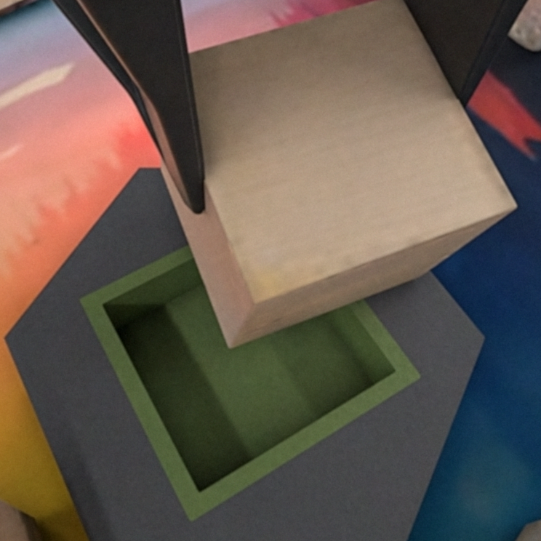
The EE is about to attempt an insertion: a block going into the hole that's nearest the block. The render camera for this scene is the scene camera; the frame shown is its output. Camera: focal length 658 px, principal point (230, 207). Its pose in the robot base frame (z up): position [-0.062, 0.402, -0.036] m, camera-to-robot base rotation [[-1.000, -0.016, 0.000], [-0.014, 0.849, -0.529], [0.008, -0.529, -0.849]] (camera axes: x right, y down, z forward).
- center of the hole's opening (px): (245, 336)
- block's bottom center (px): (289, 221)
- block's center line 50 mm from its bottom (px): (326, 148)
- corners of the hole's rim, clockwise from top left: (101, 304), (281, 213), (396, 371), (198, 493)
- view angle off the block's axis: 21.7 deg
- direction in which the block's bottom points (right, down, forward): [-0.09, 0.35, 0.93]
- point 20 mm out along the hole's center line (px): (247, 308)
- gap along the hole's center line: 7.7 mm
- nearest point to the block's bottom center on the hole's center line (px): (245, 326)
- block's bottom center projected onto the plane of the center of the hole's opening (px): (286, 234)
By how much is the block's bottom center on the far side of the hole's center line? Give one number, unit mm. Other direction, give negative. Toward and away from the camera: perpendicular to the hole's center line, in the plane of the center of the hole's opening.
+34.4
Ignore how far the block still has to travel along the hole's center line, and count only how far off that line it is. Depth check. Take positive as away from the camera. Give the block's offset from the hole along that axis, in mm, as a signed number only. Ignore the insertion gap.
+34.4
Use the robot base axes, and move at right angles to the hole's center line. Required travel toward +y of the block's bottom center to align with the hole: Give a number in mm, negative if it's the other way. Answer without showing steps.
+33.0
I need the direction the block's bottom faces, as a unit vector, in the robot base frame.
[0.08, -0.20, -0.98]
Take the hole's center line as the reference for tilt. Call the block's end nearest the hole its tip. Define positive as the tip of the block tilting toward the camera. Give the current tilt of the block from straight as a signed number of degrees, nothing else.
-10.6
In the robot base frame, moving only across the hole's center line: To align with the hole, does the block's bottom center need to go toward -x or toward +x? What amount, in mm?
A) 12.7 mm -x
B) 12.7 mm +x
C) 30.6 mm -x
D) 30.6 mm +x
B
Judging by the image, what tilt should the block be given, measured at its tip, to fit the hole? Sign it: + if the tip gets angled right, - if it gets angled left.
6.0°
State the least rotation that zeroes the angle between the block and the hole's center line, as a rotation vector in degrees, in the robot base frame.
[11, 5, 0]
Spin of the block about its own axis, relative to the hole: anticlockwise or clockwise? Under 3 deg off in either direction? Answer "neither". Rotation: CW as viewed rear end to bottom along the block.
clockwise
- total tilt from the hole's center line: 12.2 deg
